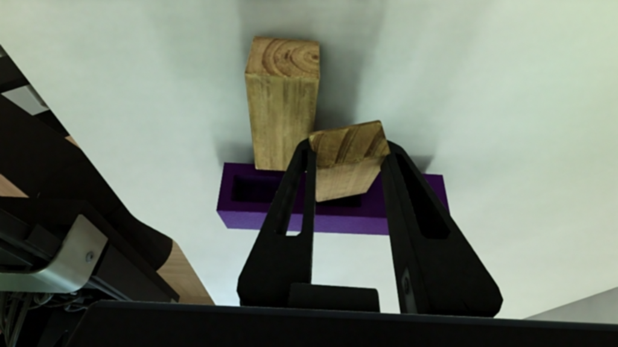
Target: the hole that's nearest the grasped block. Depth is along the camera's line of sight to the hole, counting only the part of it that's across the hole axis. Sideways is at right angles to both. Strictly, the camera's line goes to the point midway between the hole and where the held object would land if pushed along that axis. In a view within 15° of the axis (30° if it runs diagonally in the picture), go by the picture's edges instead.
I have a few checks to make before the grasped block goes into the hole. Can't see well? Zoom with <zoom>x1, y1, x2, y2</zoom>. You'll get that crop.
<zoom>290, 90, 430, 230</zoom>
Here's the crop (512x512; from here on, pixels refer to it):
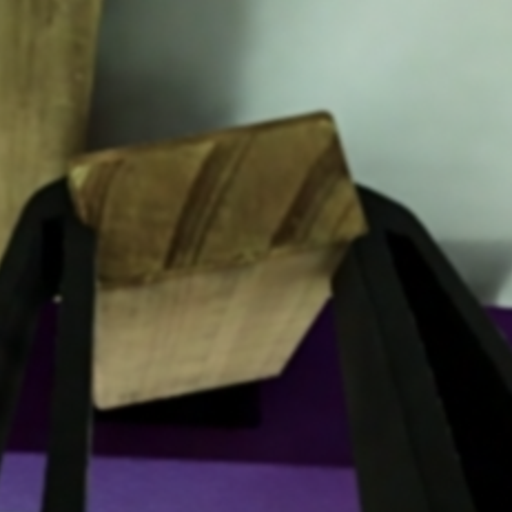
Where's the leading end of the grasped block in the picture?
(177, 346)
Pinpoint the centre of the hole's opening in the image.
(165, 376)
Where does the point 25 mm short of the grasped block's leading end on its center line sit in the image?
(190, 297)
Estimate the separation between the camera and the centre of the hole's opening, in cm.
17.6 cm
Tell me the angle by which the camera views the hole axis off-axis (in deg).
24
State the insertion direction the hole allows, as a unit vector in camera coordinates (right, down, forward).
[-0.08, 0.43, 0.90]
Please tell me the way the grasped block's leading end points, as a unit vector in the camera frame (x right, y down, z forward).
[0.02, 0.31, 0.95]
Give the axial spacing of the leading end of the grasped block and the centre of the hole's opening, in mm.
5
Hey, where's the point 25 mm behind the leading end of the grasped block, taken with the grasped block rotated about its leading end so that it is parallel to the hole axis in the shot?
(208, 274)
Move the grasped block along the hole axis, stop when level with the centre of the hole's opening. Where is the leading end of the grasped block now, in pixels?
(171, 359)
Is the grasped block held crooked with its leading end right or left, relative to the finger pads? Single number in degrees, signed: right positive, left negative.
0
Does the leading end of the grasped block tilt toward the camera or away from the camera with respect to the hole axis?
Away
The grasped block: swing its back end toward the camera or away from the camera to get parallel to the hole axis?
Away
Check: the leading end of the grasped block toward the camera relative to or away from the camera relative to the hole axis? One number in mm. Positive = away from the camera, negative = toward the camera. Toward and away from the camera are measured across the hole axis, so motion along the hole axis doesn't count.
3
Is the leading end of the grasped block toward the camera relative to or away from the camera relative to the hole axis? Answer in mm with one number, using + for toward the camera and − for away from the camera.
-3
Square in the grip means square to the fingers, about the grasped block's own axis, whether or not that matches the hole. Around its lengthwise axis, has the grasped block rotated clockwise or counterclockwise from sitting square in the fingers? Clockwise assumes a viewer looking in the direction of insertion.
Counterclockwise
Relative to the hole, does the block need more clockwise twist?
Yes.
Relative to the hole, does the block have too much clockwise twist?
No.
